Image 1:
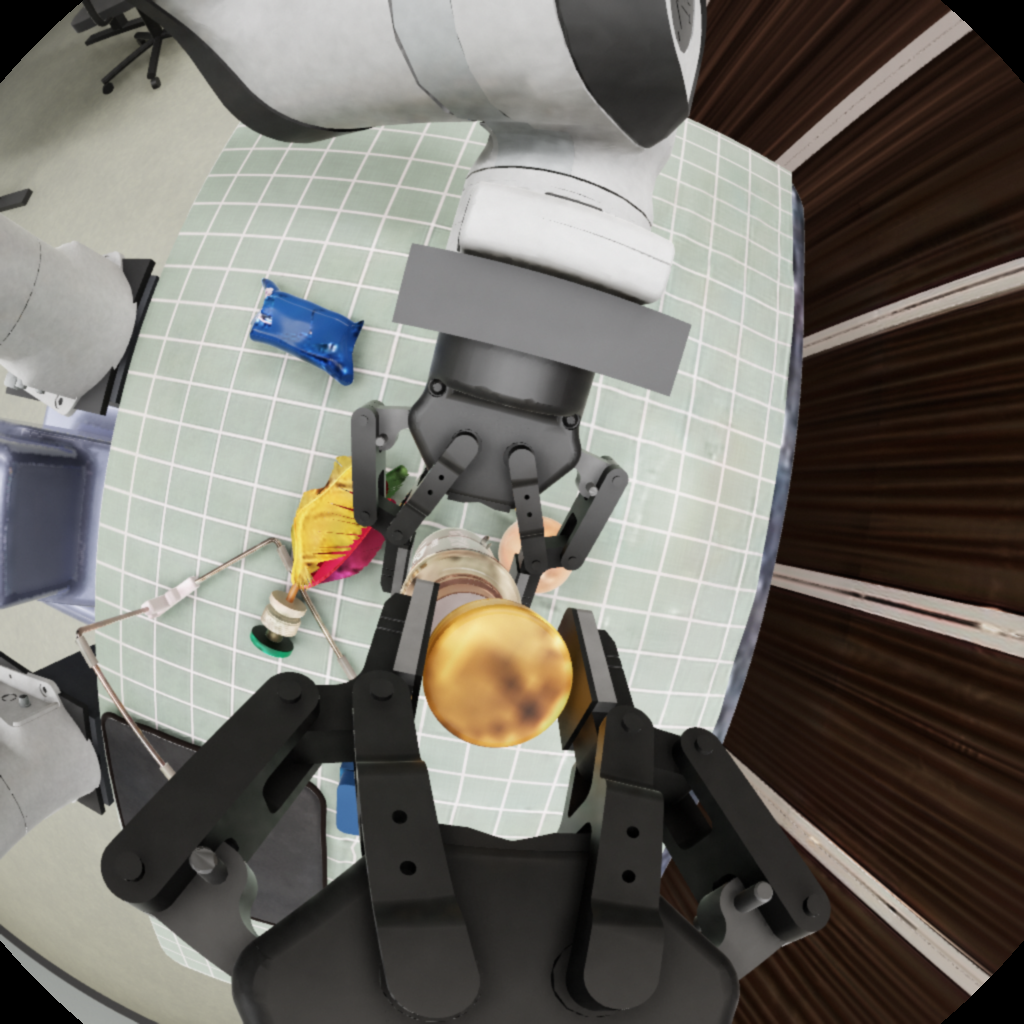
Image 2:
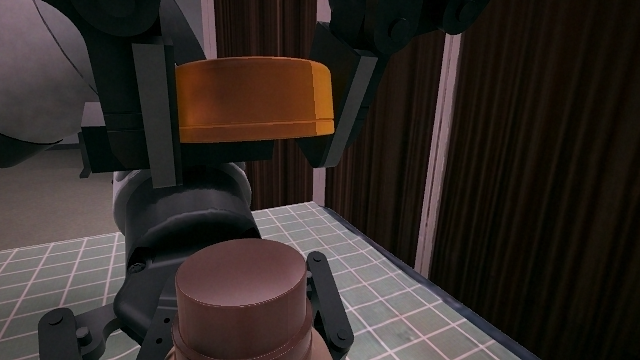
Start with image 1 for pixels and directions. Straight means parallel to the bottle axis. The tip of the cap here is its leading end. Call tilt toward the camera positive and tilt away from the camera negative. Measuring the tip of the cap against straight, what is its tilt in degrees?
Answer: -8°
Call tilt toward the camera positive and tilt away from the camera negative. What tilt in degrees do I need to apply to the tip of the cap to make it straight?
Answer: +8°
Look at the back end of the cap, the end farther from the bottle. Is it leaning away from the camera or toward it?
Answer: Toward it
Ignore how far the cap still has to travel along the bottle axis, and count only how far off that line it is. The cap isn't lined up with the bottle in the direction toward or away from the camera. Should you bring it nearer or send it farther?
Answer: Farther
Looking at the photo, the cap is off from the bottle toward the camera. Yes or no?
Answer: Yes
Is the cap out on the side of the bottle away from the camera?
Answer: No
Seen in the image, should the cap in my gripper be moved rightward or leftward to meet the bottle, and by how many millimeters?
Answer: Leftward, 7.1 mm
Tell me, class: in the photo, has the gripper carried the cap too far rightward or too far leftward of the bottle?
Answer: It has carried it too far rightward.
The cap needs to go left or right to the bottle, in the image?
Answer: Left
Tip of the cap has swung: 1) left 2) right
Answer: 1
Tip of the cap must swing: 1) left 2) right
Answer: 2
